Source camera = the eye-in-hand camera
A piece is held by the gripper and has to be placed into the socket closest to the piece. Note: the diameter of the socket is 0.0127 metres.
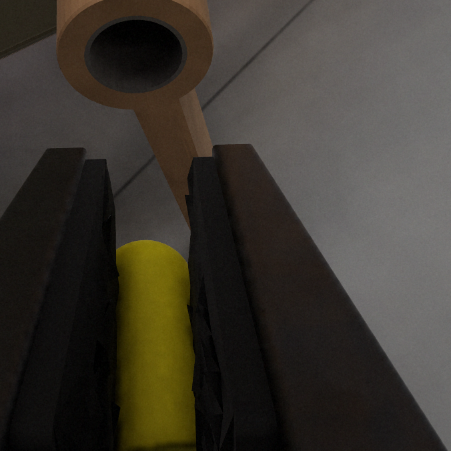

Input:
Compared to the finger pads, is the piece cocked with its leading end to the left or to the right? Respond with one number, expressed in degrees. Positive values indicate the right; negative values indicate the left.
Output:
-4
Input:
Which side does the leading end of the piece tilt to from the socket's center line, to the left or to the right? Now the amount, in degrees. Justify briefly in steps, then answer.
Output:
Leading end at [141, 247]
20 mm back along its center line: [158, 422]
If it were straight, that would be at [152, 419]
The difference has a component of 5.4 px to the right
At about 10.24 px/mm, that's 5.4 / 10.24 = 0.5 mm
Its rear end leans asin(0.5 / 20) = 1° that way, so its leading end points to the left
So: 1 deg left
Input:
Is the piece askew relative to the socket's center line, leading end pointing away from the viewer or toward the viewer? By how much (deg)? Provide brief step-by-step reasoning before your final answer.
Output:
If it were straight, the piece would be seen about 57° from end-on
It's seen about 60° from end-on
Its rear end leans 60 - 57 = 3° away from the viewer, so its leading end points toward the viewer
So: 3 deg toward
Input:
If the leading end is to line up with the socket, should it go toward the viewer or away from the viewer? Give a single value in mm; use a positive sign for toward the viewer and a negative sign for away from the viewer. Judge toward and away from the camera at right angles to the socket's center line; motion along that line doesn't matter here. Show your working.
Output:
Leading end at [141, 247], socket at [136, 56]
Gap along the axis ≈ 30.9 mm
Pushed straight in, it lands at [128, 55]
Its miss has a component of 1.9 px toward the viewer
Scale that way ≈ 5.5 px/mm
Offset = 1.9 / 5.5 = 0.3 mm
So: -0.3
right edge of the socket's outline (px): [183, 53]
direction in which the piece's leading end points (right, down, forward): [-0.12, -0.84, 0.53]
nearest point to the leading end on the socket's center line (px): [150, 248]
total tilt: 3 deg
